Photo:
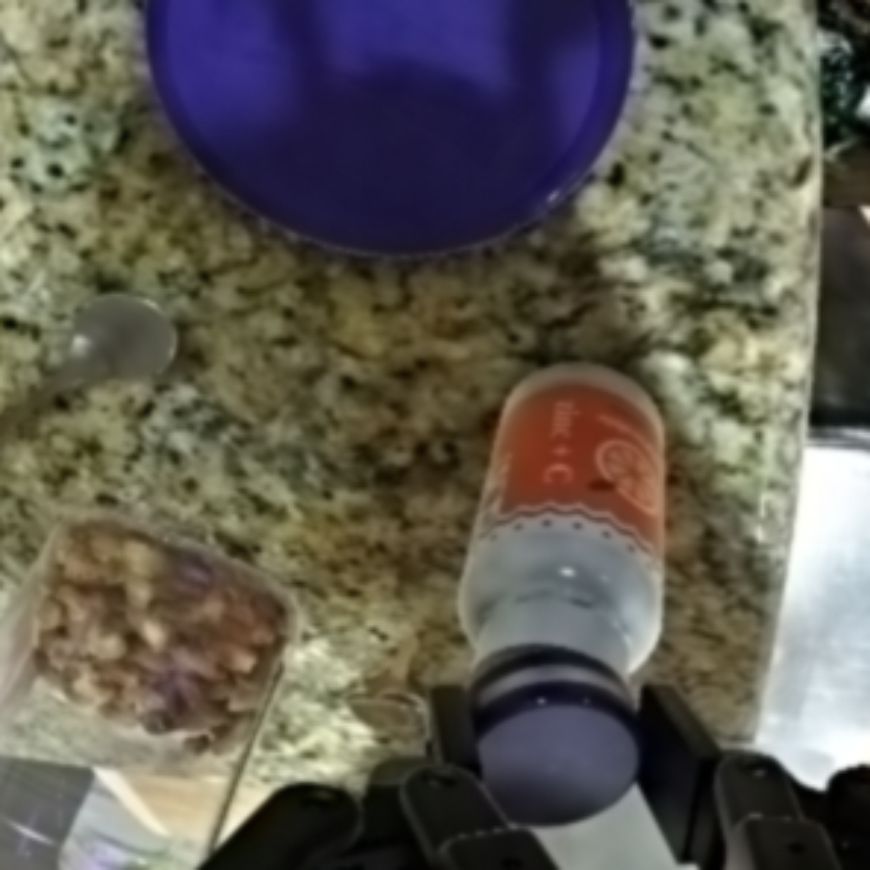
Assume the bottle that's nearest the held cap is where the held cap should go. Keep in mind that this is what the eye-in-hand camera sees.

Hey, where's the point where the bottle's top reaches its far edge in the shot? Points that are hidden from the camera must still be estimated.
(540, 739)
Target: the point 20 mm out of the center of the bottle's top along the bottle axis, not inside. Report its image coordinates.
(534, 771)
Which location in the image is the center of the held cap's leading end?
(544, 720)
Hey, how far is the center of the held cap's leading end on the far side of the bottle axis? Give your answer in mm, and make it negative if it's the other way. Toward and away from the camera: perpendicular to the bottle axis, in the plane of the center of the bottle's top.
-2
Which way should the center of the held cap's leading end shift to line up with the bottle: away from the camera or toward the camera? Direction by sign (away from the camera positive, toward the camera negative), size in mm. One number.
2
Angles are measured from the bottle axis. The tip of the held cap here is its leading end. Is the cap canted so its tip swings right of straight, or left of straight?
Left
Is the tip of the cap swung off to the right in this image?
No.
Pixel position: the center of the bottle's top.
(547, 695)
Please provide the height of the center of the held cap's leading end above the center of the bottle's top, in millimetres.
8
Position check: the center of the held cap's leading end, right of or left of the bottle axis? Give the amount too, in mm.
0 mm
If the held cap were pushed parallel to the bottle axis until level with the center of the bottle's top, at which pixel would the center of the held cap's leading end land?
(549, 690)
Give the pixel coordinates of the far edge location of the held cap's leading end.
(538, 783)
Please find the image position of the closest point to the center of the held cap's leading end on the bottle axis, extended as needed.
(542, 726)
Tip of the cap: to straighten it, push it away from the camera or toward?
Toward
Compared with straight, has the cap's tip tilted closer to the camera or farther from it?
Farther from the camera.
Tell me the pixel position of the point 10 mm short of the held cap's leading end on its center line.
(550, 753)
